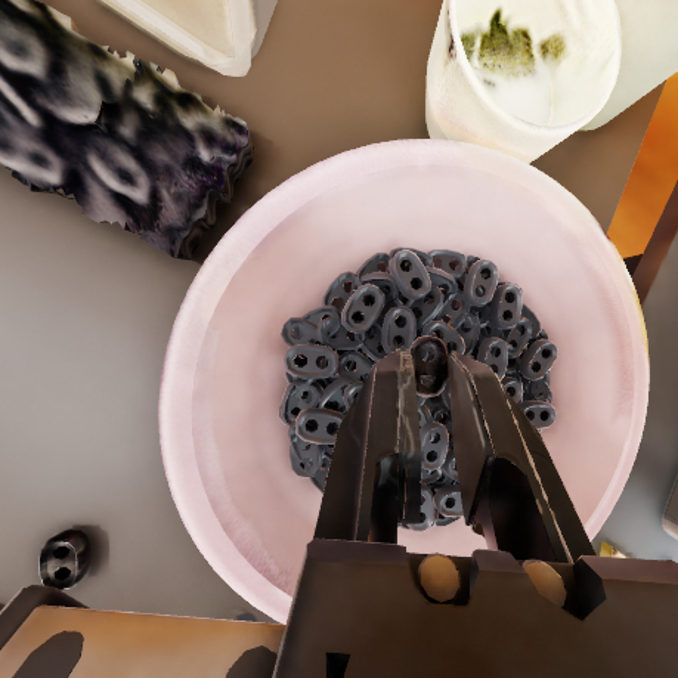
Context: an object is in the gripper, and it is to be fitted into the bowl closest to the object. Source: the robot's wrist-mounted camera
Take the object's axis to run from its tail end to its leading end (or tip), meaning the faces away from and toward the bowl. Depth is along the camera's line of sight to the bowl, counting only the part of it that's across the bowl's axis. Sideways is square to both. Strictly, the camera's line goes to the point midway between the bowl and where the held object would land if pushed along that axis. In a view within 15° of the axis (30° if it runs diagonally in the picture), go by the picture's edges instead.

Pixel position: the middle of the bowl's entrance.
(453, 400)
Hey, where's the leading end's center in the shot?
(426, 365)
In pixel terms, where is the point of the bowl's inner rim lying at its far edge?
(614, 465)
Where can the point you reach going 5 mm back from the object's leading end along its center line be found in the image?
(428, 366)
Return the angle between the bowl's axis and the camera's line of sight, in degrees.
29 degrees
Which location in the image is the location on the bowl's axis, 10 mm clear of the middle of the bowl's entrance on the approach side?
(466, 406)
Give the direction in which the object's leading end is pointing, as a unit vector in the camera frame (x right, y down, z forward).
[0.05, -0.07, 1.00]
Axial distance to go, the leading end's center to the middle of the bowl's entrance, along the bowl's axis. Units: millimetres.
4 mm
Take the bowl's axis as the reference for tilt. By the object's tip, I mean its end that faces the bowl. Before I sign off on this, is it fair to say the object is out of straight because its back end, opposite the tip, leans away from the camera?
No
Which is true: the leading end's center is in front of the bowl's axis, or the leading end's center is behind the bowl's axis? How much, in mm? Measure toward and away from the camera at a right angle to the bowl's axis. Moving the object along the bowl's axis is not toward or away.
in front, 18 mm
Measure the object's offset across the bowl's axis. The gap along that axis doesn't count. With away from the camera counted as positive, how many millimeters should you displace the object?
18 mm
